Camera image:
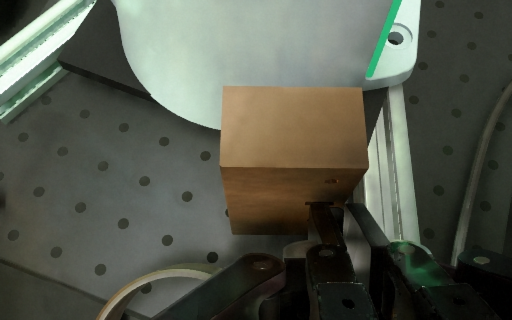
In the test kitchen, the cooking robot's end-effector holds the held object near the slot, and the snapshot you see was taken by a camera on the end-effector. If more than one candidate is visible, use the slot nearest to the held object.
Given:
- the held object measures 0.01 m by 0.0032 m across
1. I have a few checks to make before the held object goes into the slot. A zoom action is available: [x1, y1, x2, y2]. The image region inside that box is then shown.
[280, 160, 380, 260]
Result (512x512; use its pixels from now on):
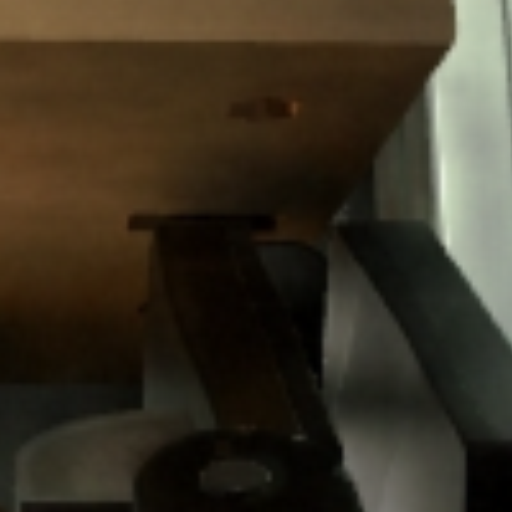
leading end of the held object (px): (273, 243)
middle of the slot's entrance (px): (204, 223)
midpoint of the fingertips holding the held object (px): (280, 339)
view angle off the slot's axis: 74°
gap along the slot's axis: 2.0 mm
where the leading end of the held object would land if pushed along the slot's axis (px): (271, 219)
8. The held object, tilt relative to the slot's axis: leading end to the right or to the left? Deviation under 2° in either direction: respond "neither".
neither
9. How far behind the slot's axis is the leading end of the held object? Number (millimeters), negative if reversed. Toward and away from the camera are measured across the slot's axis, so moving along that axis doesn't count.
-0.3
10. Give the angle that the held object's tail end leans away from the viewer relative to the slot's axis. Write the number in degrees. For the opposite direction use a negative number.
+1
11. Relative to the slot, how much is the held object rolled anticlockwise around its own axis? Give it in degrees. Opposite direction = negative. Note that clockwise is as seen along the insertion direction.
+7
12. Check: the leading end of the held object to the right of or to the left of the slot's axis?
right
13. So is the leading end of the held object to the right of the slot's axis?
yes
